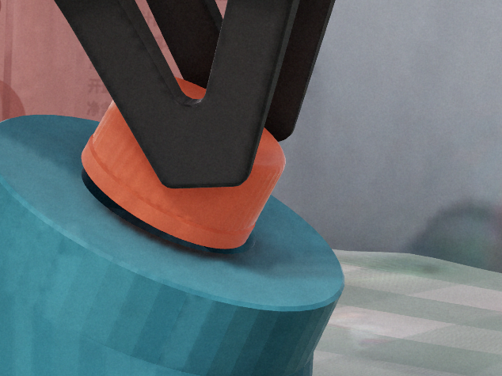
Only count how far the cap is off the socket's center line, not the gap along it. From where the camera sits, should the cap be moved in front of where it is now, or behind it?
behind
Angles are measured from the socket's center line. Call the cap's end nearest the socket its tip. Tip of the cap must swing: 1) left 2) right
2
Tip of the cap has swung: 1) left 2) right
1
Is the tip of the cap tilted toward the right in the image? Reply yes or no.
no
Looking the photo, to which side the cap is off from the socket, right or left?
Left
